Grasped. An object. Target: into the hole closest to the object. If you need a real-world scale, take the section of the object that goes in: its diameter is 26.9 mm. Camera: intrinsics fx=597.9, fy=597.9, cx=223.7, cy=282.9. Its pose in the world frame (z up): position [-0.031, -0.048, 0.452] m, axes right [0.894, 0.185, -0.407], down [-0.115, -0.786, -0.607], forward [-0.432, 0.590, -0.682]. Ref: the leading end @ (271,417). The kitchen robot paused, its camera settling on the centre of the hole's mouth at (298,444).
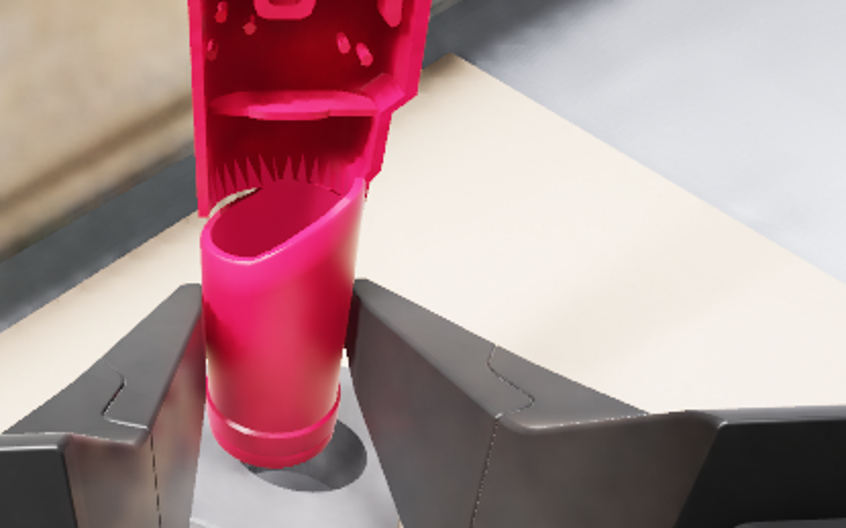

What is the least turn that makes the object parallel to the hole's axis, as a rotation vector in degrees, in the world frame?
[-14, 3, 4]

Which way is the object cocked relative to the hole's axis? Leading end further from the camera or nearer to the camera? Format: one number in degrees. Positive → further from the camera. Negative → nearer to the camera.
14

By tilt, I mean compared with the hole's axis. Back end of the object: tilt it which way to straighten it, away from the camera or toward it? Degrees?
Away from the camera, 14°

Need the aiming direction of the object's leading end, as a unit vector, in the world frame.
[-0.33, -0.29, -0.90]
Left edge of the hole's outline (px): (232,433)
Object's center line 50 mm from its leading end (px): (279,204)
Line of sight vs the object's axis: 42°
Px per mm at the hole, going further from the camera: 2.9
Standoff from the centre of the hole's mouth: 6.1 mm
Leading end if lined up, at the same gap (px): (302,420)
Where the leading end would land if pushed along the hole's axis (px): (268,442)
